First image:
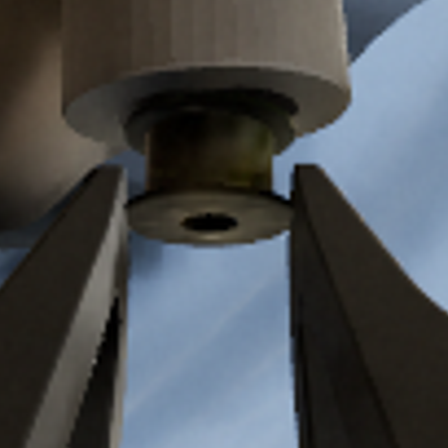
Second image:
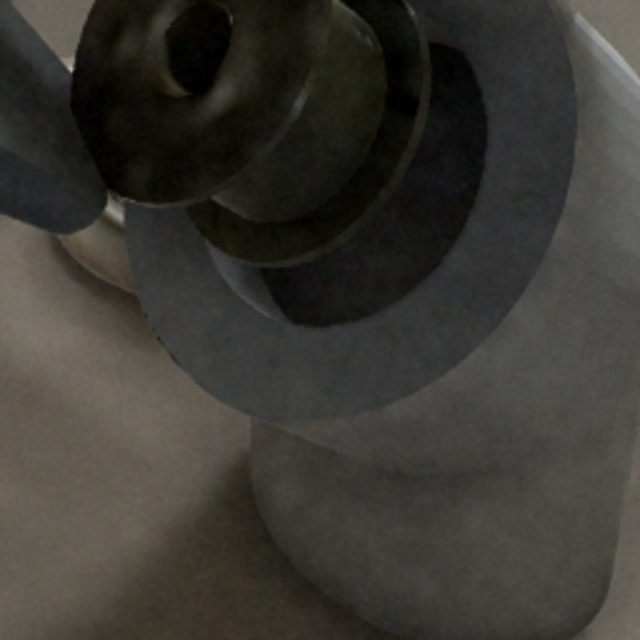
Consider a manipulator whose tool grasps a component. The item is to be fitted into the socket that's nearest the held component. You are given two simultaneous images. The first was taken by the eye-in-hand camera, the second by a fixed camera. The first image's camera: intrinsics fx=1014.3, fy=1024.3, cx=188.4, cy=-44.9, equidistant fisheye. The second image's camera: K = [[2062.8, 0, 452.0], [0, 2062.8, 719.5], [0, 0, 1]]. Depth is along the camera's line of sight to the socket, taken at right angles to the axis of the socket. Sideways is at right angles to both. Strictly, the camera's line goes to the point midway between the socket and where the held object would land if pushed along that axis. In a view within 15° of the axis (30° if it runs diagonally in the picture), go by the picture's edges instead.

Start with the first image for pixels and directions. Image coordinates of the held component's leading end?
[210, 129]

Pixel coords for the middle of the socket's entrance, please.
[207, 115]

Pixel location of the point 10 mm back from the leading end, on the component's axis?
[209, 209]

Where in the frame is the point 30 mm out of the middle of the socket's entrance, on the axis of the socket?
[220, 363]

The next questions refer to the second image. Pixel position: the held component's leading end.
[303, 119]

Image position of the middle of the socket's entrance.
[337, 163]

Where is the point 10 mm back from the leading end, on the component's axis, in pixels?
[206, 55]

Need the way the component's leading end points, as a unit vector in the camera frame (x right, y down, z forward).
[0.54, 0.16, 0.82]

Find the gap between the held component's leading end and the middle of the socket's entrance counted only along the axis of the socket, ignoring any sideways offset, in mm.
2.5 mm

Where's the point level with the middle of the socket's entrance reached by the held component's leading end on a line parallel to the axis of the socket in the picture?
[322, 133]

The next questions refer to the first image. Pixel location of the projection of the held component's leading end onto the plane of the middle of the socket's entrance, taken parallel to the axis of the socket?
[209, 109]

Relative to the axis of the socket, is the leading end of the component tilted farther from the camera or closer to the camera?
farther

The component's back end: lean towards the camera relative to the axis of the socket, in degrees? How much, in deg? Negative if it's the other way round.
+7

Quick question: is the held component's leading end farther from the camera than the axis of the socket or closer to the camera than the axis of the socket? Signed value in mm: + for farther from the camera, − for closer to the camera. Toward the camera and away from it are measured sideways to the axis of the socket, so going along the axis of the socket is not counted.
-2.6

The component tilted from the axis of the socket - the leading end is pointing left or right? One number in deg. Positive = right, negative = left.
+3

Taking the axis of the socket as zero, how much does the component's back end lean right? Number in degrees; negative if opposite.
-3
